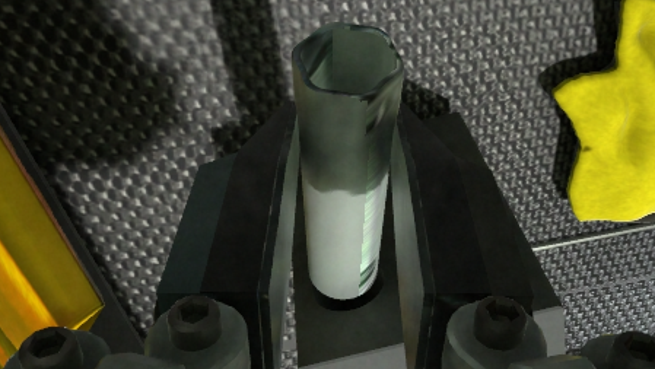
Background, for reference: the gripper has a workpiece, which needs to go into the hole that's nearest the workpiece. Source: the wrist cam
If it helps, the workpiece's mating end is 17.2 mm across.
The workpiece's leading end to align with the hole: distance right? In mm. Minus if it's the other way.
0.2
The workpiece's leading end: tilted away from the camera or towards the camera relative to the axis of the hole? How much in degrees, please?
away, 22°
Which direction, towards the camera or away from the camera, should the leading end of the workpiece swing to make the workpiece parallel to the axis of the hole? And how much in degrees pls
towards, 22°
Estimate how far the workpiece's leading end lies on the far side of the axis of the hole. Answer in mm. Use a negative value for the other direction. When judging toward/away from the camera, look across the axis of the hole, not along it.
-0.4
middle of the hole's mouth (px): [347, 283]
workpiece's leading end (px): [342, 269]
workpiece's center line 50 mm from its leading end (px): [345, 146]
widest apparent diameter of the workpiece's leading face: 68 px
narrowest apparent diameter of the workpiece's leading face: 60 px
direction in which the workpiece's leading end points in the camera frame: [-0.02, 0.56, 0.83]
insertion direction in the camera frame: [0.22, 0.78, 0.58]
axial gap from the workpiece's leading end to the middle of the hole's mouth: 5.3 mm
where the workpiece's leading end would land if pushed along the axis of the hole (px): [347, 284]
